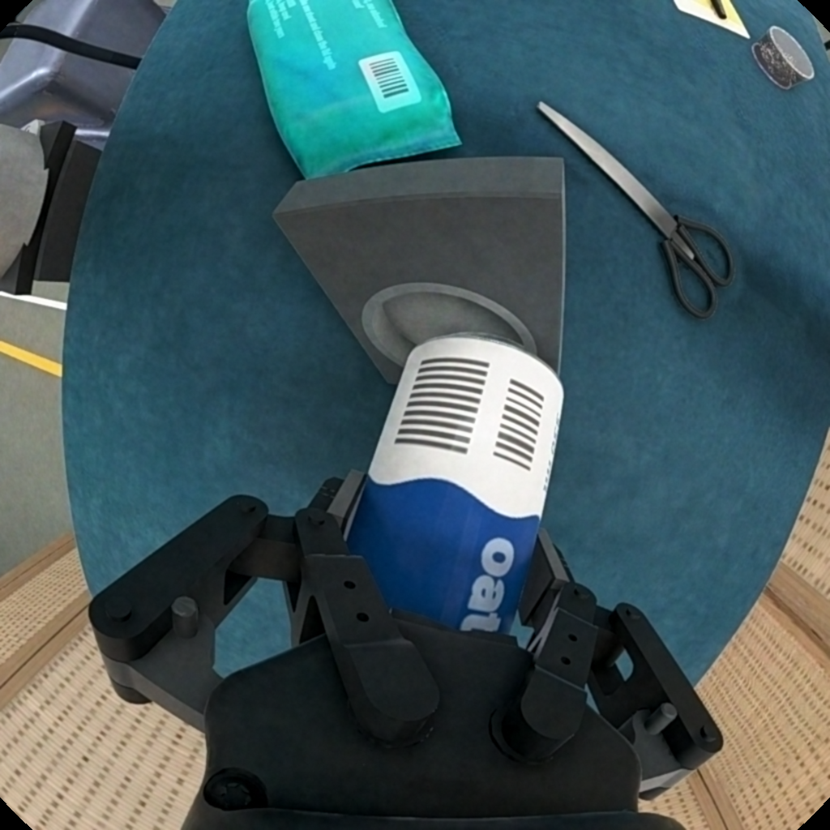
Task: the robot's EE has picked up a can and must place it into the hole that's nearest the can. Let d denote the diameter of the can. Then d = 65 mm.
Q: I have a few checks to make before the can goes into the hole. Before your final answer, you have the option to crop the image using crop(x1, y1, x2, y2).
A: crop(360, 180, 830, 650)
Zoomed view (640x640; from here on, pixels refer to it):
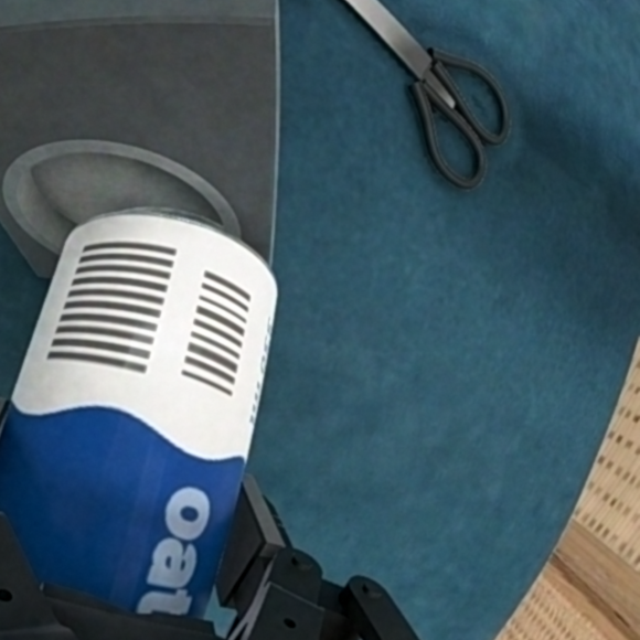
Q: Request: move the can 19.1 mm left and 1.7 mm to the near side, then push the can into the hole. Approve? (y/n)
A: Yes. It's already straight, so go ahead.
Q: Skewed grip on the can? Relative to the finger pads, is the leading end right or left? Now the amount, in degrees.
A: 0°
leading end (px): (174, 255)
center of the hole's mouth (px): (118, 223)
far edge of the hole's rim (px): (111, 270)
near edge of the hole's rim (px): (128, 157)
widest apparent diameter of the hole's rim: 215 px
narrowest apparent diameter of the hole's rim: 113 px
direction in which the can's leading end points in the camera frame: [0.29, -0.89, 0.34]
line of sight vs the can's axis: 60°
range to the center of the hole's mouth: 16.4 cm
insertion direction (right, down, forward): [0.28, -0.90, 0.34]
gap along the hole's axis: 5.0 mm
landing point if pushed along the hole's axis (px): (177, 241)
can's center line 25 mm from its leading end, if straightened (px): (157, 329)
